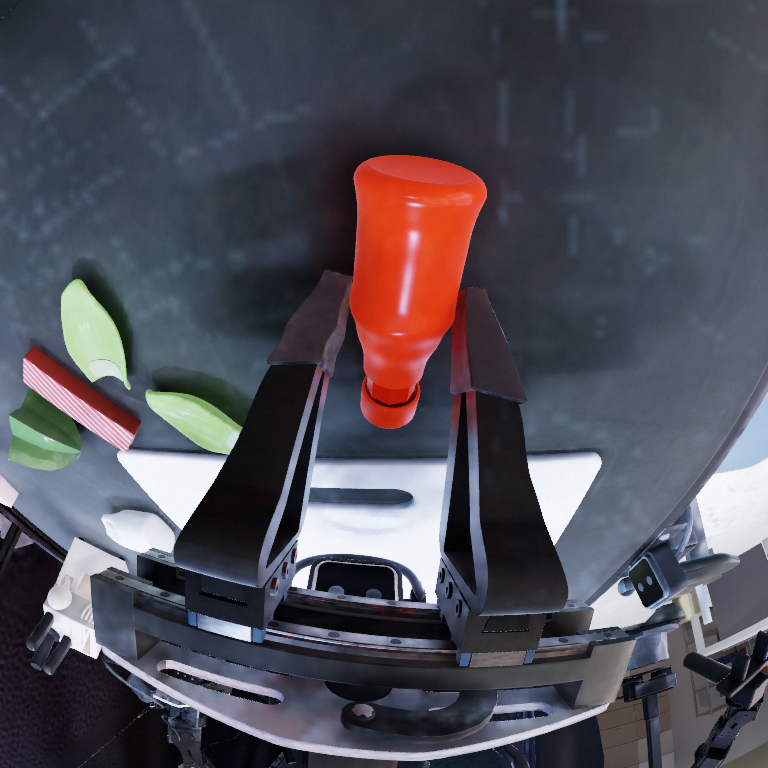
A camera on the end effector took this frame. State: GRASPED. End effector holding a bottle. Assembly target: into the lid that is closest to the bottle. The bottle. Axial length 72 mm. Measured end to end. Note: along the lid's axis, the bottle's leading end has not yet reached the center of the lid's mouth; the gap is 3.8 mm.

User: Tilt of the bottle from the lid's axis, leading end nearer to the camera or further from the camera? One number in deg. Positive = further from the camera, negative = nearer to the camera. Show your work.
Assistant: If it were straight, the bottle would be seen about 40° from end-on
It's seen about 44° from end-on
Its back end leans 44 - 40 = 4° further from the camera, so its leading end points nearer to the camera
=> -4

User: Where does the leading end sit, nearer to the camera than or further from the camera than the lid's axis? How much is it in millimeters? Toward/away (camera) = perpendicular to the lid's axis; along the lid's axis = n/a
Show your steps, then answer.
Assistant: Leading end at [390, 387], lid at [391, 386]
Gap along the axis ≈ 3.8 mm
Pushed straight in, it lands at [389, 394]
Its miss has a component of 8.1 px nearer to the camera
Scale that way ≈ 2.25 px/mm
Offset = 8.1 / 2.25 = 3.6 mm
=> 3.6 mm nearer

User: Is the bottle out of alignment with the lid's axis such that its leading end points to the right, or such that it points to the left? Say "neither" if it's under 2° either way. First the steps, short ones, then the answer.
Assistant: Leading end at [390, 387]
50 mm back along its center line: [411, 250]
If it were straight, that would be at [413, 256]
The difference has a component of 3.0 px to the left
At about 4.06 px/mm, that's 3.0 / 4.06 = 0.7 mm
Its back end leans asin(0.7 / 50) = 1° that way, so its leading end points to the right
=> neither
